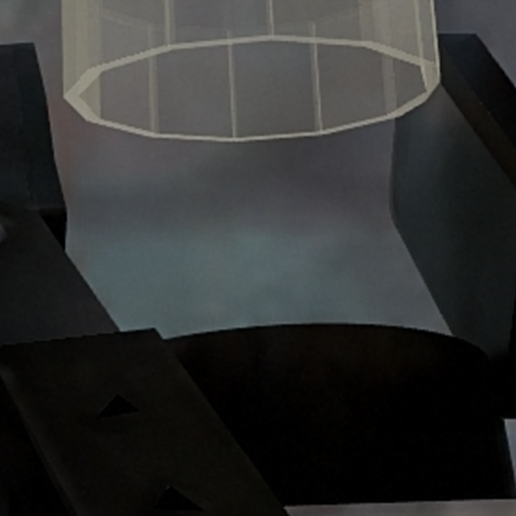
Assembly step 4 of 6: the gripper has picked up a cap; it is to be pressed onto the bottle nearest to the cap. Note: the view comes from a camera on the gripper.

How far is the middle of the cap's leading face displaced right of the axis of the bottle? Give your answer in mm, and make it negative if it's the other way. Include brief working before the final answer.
Leading end at [261, 387], bottle at [250, 94]
Gap along the axis ≈ 26.9 mm
Pushed straight on, it lands at [246, 101]
Its miss has a component of 5.3 px left
Scale that way ≈ 10.62 px/mm
Offset = 5.3 / 10.62 = 0.5 mm
So: -0.5
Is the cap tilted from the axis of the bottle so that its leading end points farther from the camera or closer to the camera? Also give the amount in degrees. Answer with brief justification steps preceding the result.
If it were straight, the cap would be seen about 84° from end-on
It's seen about 76° from end-on
Its rear end leans 84 - 76 = 8° closer to the camera, so its leading end points farther from the camera
So: 8° farther
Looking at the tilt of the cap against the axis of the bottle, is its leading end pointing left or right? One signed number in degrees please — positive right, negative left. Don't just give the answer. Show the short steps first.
Leading end at [261, 387]
10 mm back along its center line: [274, 500]
If it were straight, that would be at [267, 502]
The difference has a component of 6.5 px right
At about 11.48 px/mm, that's 6.5 / 11.48 = 0.6 mm
Its rear end leans asin(0.6 / 10) = 3° that way, so its leading end points left
So: -3
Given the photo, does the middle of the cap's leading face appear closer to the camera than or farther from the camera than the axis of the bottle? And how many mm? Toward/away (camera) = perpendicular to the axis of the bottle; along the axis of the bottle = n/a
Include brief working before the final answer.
Leading end at [261, 387], bottle at [250, 94]
Gap along the axis ≈ 26.9 mm
Pushed straight on, it lands at [246, 101]
Its miss has a component of 6.4 px farther from the camera
Scale that way ≈ 2.83 px/mm
Offset = 6.4 / 2.83 = 2.3 mm
So: 2.3 mm farther
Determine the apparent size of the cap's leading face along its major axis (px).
454
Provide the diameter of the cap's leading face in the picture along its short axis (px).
111
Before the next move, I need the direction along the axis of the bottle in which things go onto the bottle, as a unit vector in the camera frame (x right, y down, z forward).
[0.00, -0.94, 0.33]
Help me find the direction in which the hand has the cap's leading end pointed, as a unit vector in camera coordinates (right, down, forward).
[-0.04, -0.89, 0.46]
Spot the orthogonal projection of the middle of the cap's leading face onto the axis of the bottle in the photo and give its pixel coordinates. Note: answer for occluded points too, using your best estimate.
[267, 384]
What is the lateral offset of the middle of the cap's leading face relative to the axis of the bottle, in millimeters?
2.3
